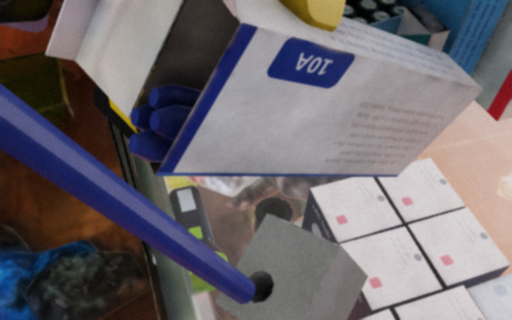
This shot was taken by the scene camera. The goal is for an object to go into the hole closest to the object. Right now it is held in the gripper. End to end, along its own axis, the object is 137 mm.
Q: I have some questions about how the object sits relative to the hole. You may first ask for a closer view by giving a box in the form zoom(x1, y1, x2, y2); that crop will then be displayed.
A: zoom(180, 190, 310, 320)
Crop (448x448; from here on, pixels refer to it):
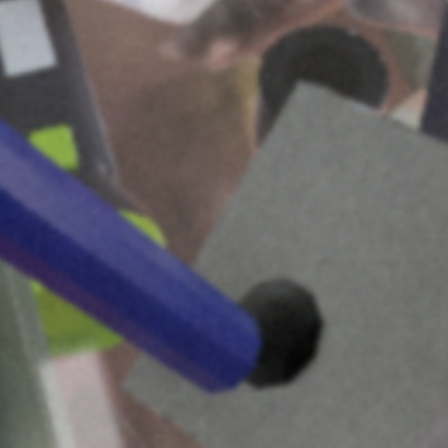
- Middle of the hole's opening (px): (272, 332)
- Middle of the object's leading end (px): (223, 350)
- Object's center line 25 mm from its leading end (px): (63, 236)
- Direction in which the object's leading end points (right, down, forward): [0.49, 0.55, 0.67]
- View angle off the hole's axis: 31 deg
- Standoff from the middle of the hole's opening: 16.6 mm
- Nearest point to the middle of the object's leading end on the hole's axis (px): (193, 282)
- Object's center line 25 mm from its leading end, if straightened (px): (75, 263)
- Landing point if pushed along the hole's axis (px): (301, 396)
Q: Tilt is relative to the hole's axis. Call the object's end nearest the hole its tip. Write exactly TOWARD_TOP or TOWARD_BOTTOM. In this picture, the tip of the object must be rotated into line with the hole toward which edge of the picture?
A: TOWARD_TOP
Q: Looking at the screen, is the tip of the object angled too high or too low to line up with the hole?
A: Too low
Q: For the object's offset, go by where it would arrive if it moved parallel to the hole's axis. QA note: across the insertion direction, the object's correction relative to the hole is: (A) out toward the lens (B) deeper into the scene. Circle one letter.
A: B
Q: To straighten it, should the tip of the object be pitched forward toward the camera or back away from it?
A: The tip should be pitched back away from the camera.
